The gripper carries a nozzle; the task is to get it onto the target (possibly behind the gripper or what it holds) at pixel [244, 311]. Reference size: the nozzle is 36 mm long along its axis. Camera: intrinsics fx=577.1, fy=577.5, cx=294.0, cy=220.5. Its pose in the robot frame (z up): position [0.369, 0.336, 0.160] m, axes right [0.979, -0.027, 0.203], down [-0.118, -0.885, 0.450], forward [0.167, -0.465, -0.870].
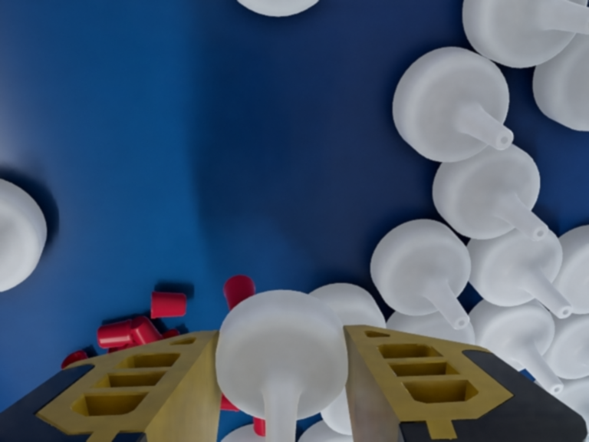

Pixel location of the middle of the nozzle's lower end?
(282, 343)
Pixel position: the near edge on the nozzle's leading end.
(270, 289)
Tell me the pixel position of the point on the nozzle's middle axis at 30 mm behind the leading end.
(280, 435)
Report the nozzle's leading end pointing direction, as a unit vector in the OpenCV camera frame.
[0.00, -0.44, 0.90]
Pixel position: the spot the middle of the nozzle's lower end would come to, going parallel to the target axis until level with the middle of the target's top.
(278, 328)
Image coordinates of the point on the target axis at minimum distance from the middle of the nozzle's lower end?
(247, 325)
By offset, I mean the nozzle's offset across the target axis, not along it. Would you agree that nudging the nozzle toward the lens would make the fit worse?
No
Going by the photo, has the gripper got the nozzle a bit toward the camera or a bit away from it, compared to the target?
A bit away from the camera, 8 mm.
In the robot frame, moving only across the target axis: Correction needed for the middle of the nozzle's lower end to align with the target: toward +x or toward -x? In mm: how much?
-x, 8 mm
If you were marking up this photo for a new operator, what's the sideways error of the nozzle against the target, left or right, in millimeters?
Right, 7 mm
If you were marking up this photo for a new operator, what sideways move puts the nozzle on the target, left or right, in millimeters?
Left, 7 mm
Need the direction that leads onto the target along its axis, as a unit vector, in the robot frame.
[0.00, 0.00, -1.00]
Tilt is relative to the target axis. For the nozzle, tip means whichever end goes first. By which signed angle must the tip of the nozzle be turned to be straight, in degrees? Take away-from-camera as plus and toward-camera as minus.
-3°
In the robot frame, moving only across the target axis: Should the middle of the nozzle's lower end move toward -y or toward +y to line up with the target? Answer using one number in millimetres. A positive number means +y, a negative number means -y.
7
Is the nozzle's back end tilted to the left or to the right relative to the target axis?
left
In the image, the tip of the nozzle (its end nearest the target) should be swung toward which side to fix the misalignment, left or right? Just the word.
left
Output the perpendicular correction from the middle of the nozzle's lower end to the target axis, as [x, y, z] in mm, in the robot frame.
[-8.5, 7.1, 0.0]
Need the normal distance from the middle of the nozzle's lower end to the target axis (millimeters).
11 mm
